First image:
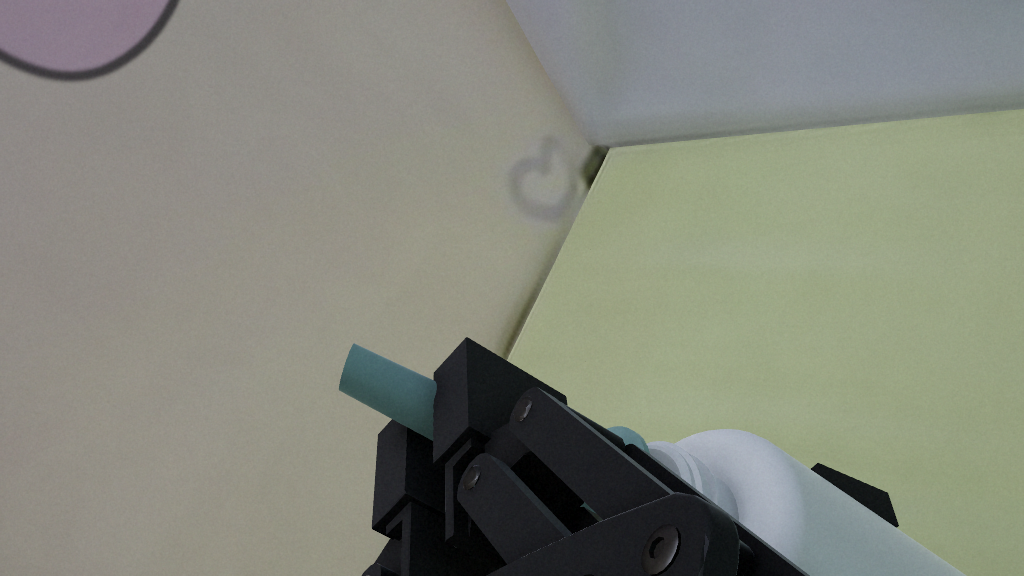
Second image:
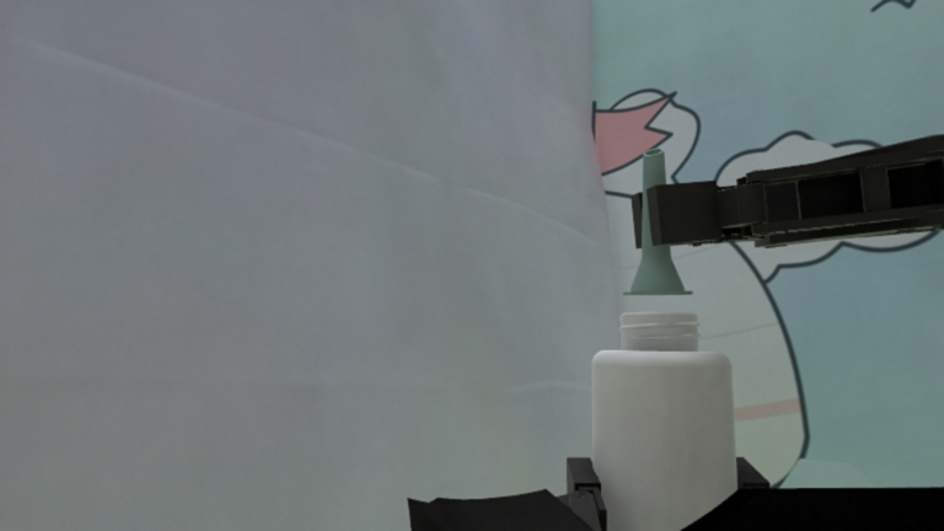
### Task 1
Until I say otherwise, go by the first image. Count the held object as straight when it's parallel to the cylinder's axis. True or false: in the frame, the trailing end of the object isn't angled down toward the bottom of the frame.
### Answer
False
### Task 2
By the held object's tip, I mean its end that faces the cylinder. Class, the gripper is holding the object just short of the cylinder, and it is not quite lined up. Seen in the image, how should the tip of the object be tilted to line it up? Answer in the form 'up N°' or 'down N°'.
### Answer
down 4°
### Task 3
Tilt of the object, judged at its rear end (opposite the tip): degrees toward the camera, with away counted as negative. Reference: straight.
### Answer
-4°
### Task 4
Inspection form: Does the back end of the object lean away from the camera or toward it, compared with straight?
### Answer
The back end leans 4° away from the camera.
